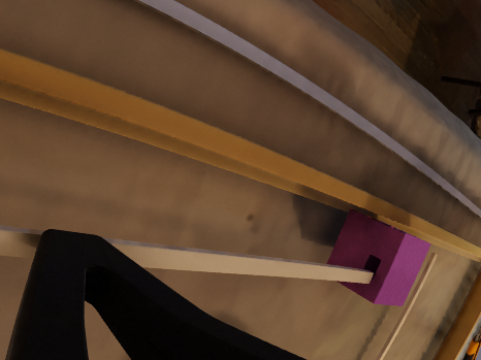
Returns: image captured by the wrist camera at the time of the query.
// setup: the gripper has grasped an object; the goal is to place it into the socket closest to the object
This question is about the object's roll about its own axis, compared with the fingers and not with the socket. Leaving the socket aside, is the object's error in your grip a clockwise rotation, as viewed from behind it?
No

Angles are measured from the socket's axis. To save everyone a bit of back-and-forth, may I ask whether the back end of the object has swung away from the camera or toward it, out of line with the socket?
Toward

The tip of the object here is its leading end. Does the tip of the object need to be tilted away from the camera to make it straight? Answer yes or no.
no

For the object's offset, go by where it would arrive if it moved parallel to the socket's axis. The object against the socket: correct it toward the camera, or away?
away

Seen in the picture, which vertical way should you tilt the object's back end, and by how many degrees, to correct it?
Up, 3.4°

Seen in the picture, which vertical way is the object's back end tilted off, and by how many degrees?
Down, 3.4°

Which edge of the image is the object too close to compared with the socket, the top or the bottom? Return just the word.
bottom
